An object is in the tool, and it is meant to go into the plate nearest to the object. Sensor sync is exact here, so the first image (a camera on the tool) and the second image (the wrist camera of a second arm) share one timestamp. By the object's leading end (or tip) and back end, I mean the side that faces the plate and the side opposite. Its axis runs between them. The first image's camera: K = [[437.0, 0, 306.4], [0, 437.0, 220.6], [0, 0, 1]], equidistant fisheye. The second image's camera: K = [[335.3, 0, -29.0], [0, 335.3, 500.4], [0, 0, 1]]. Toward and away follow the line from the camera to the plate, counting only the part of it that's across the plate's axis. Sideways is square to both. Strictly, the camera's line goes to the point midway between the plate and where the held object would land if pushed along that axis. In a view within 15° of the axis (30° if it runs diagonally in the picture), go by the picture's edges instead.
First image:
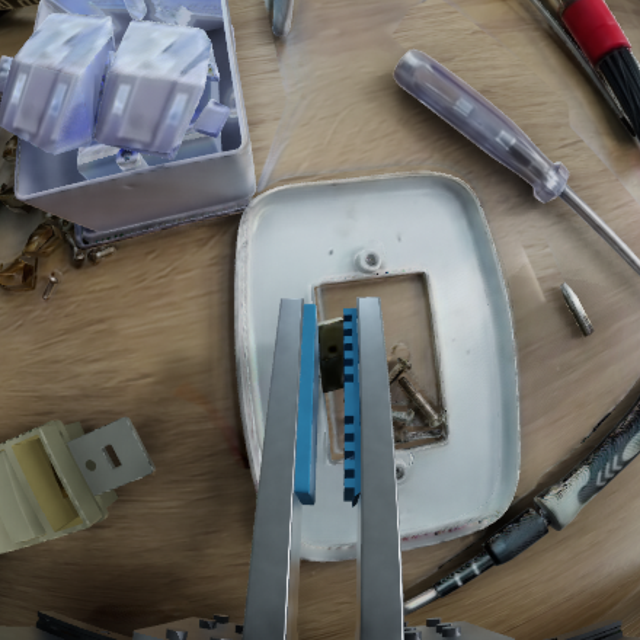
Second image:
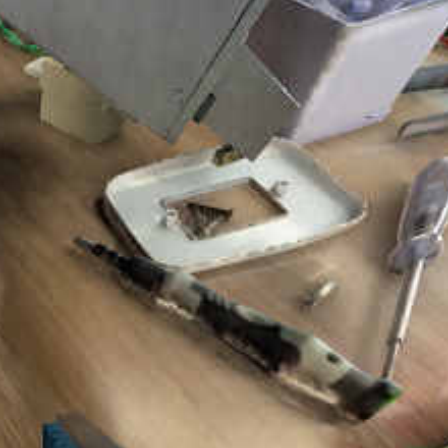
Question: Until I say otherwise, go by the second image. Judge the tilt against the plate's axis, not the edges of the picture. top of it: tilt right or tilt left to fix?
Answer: right

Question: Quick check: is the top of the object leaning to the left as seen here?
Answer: Yes.

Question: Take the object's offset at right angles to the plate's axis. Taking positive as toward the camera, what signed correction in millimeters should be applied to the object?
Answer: +17 mm

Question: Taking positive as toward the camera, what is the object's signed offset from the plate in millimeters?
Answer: -17 mm

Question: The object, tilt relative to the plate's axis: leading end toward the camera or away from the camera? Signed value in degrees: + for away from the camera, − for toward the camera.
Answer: 5

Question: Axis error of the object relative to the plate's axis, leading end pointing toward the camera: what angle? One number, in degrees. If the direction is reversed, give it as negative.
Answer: -5
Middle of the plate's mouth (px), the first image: (386, 366)
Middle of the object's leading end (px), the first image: (331, 353)
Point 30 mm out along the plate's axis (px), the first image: (410, 369)
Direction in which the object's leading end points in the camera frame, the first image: [-0.01, 0.14, 0.99]
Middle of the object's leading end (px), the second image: (232, 158)
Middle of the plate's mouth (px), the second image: (228, 197)
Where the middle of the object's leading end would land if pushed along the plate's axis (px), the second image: (222, 178)
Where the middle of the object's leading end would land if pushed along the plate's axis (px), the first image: (329, 353)

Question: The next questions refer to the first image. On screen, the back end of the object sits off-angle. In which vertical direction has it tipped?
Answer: Down

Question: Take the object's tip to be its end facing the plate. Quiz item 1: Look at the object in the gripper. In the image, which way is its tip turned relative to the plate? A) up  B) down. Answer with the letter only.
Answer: A
